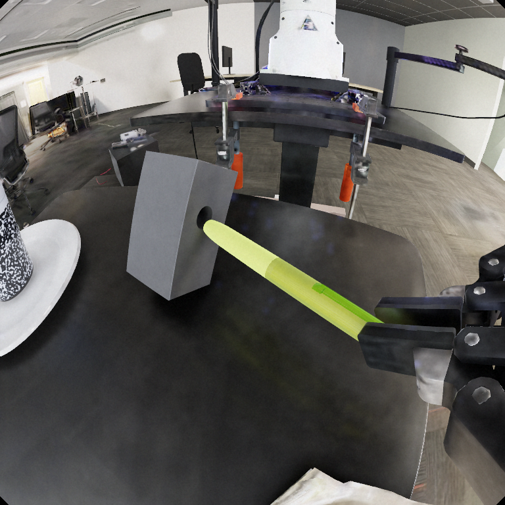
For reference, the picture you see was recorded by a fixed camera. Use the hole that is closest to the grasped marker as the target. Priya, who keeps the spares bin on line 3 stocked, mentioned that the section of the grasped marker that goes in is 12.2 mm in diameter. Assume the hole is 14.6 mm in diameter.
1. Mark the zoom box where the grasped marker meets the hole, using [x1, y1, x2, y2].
[170, 190, 270, 290]
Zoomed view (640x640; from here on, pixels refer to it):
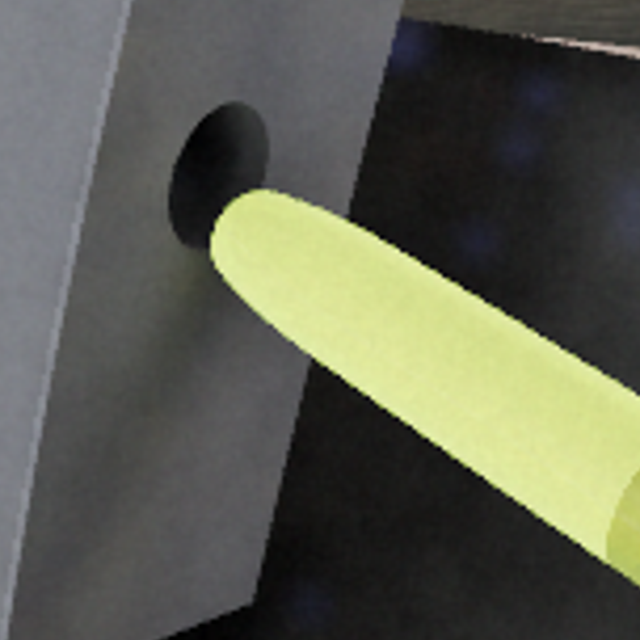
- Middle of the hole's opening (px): [220, 176]
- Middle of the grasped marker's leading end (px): [243, 230]
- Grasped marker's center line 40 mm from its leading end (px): [552, 433]
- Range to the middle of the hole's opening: 14.7 cm
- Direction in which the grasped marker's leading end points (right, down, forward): [-0.73, -0.47, 0.50]
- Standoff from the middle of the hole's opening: 2.1 mm
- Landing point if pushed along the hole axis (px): [226, 223]
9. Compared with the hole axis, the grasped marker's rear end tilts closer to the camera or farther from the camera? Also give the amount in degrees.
Closer, 9 deg
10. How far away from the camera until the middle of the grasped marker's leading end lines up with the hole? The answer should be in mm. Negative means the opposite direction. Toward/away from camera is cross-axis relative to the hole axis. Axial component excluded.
-3.8
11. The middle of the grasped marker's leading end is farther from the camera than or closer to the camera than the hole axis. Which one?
Farther
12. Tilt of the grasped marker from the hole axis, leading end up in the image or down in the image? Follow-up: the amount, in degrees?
Up, 9 deg
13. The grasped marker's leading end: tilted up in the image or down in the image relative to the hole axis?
Up
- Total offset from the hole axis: 5.5 mm
